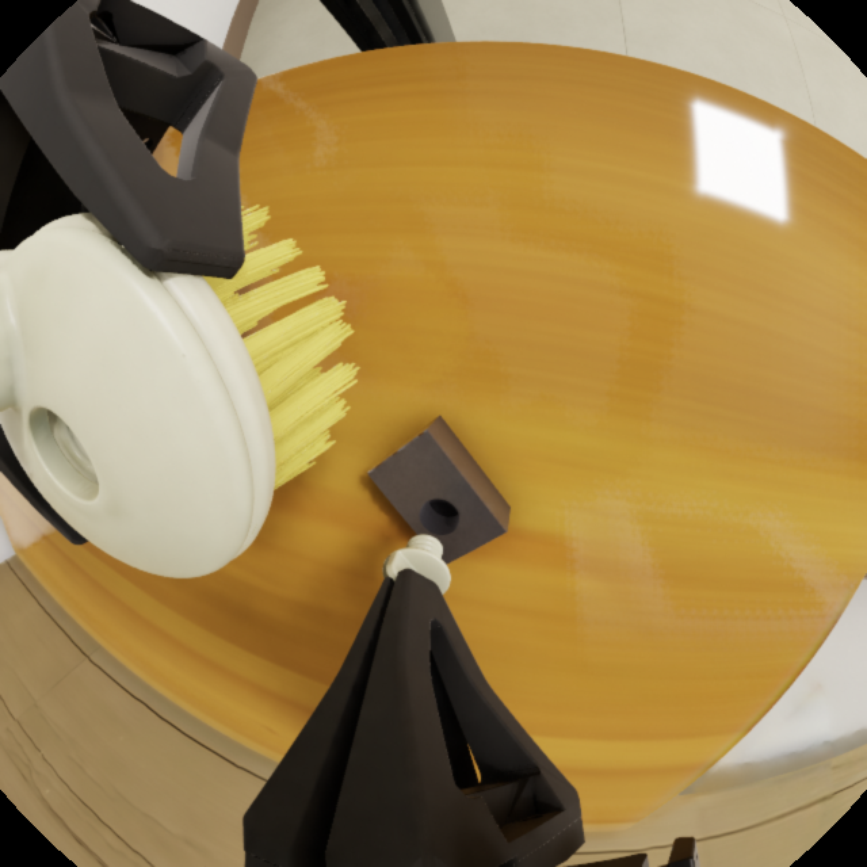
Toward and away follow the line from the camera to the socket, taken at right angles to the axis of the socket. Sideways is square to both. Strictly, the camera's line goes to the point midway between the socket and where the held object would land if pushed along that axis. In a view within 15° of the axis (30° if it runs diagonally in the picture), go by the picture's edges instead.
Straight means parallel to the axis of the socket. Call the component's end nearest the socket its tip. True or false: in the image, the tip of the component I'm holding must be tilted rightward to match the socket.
True

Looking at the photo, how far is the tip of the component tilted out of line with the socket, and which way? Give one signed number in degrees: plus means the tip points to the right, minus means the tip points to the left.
-4.6°

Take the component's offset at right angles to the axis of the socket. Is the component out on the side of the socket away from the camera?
Yes

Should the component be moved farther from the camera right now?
No

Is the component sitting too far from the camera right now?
Yes
